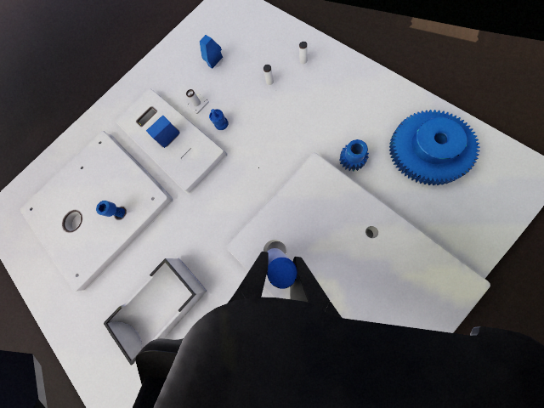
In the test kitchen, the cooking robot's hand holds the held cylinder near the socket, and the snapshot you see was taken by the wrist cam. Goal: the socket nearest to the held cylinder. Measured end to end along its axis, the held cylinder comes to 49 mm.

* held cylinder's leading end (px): (274, 259)
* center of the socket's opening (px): (274, 251)
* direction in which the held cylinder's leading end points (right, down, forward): [-0.07, 0.09, 0.99]
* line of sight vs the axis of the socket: 8°
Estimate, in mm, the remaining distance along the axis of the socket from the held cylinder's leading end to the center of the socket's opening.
Unclear when looking along the axis: probably 1 to 20 mm. A side view would settle it.
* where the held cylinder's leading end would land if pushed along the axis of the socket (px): (276, 259)
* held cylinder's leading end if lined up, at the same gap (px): (273, 250)
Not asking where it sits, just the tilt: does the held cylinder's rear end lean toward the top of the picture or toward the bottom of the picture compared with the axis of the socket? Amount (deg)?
down, 9°
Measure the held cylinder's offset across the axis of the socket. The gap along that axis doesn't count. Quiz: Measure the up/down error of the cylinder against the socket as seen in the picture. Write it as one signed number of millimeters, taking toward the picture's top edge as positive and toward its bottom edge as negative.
-6.4 mm
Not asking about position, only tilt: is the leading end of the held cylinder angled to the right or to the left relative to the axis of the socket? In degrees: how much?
left, 12°
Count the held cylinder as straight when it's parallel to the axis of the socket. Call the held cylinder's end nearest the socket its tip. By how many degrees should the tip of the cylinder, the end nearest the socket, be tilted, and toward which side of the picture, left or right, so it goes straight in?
12° to the right
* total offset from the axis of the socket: 6.5 mm
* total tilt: 15°
